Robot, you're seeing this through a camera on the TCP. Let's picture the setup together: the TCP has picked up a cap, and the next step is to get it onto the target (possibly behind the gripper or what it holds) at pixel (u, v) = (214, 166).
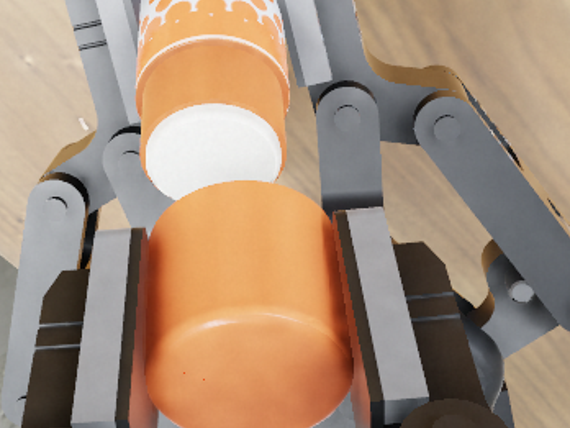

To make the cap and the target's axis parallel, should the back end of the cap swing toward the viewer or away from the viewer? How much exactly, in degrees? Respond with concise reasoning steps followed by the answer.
If it were straight, the cap would be seen about 48° from end-on
It's seen about 45° from end-on
Its back end leans 48 - 45 = 3° toward the viewer, so its leading end points away from the viewer
So: 3° away
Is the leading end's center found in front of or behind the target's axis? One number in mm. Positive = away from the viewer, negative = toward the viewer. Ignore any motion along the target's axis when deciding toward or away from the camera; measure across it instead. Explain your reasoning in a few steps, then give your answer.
Leading end at (242, 249), target at (214, 166)
Gap along the axis ≈ 26.1 mm
Pushed straight on, it lands at (235, 129)
Its miss has a component of 35.3 px toward the viewer
Scale that way ≈ 4.46 px/mm
Offset = 35.3 / 4.46 = 7.9 mm
So: -7.9
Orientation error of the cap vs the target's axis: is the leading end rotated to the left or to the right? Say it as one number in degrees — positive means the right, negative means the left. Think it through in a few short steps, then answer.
Leading end at (242, 249)
20 mm back along its center line: (248, 357)
If it were straight, that would be at (248, 362)
The difference has a component of 0.1 px to the right
At about 7.57 px/mm, that's 0.1 / 7.57 = 0.0 mm
Its back end leans asin(0.0 / 20) = 0° that way
So: 0
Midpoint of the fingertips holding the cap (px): (244, 297)
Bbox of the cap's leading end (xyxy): [148, 179, 336, 312]
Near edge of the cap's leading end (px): (240, 179)
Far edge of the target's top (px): (216, 213)
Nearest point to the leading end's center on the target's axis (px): (218, 286)
